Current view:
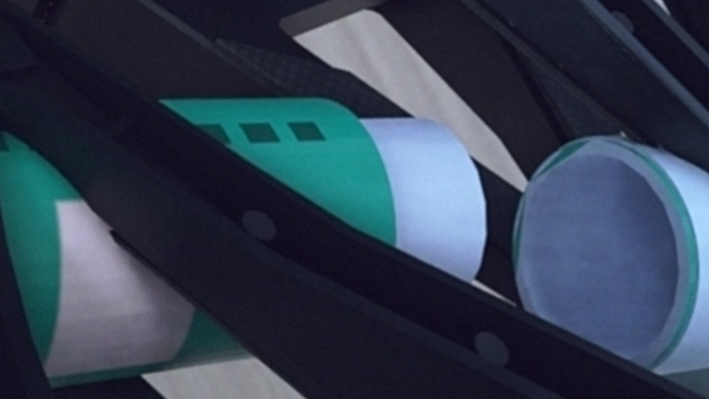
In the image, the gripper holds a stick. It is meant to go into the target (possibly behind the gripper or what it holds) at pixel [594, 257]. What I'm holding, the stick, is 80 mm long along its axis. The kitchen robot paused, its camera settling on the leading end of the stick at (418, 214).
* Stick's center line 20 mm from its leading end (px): (253, 227)
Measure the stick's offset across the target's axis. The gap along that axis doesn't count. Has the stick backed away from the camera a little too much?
Yes
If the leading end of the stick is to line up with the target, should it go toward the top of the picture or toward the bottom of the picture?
Down
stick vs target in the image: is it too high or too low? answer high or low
high
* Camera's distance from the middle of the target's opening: 13.5 cm
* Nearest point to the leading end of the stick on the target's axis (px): (482, 267)
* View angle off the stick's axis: 51°
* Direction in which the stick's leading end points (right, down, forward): [0.84, -0.02, 0.54]
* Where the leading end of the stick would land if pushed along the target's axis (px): (527, 208)
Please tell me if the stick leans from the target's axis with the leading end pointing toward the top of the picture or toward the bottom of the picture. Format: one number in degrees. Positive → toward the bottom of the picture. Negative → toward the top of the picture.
-1
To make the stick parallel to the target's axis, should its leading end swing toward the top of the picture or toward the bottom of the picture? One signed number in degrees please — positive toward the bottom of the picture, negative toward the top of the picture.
1
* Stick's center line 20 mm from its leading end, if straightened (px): (251, 224)
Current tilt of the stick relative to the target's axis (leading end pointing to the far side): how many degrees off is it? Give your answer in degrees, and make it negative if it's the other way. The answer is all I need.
1
